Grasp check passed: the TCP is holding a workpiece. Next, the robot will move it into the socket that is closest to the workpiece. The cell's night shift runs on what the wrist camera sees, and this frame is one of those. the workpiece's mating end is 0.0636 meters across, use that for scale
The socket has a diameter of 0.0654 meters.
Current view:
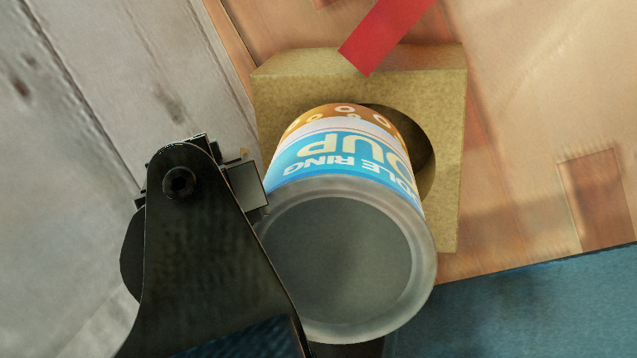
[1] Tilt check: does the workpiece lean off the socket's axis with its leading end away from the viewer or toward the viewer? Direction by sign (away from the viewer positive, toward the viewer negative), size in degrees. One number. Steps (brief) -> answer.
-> Leading end at x=341, y=167
50 mm back along its center line: x=337, y=220
If it were straight, that would be at x=319, y=224
The difference has a component of 9.6 px toward the viewer
At about 2.13 px/mm, that's 9.6 / 2.13 = 4.5 mm
Its back end leans asin(4.5 / 50) = 5° that way, so its leading end points away from the viewer
Answer: +5
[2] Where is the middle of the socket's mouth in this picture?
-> x=367, y=166
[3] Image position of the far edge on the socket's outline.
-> x=349, y=218
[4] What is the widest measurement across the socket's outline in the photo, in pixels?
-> 133
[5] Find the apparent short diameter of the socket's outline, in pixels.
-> 117
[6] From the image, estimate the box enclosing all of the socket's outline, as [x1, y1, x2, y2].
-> [304, 103, 435, 222]
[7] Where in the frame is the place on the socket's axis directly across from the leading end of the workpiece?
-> x=365, y=175
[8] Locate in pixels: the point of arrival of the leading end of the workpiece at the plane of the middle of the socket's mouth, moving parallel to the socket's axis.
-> x=345, y=158
